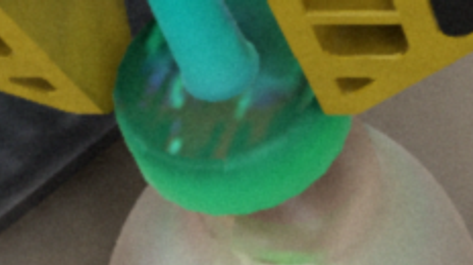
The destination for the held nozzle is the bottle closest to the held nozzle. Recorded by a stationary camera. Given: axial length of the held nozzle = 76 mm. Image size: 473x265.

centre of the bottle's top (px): (285, 151)
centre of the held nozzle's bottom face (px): (243, 121)
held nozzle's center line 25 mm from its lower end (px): (196, 14)
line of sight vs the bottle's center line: 33°
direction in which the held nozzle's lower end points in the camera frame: [0.16, 0.49, 0.86]
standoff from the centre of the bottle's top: 6 mm
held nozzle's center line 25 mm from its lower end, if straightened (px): (231, 15)
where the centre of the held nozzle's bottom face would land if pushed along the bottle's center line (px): (245, 145)
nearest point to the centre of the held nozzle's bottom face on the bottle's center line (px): (284, 127)
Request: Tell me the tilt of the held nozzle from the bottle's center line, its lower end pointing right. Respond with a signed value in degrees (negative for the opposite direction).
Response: 11
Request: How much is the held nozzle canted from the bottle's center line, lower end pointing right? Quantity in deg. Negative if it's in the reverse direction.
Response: 11
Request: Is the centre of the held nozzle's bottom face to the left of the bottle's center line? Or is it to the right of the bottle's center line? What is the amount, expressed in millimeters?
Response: left, 6 mm
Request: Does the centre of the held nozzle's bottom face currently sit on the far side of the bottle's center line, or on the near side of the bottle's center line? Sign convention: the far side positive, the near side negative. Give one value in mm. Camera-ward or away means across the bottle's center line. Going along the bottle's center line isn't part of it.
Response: 2
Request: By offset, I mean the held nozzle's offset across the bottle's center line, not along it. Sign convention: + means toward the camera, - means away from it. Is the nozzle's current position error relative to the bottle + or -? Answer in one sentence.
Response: The error is -.
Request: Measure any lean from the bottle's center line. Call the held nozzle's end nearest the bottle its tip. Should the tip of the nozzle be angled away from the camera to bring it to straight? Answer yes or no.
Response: yes
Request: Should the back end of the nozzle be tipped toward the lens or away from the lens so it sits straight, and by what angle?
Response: Toward the lens, 2°
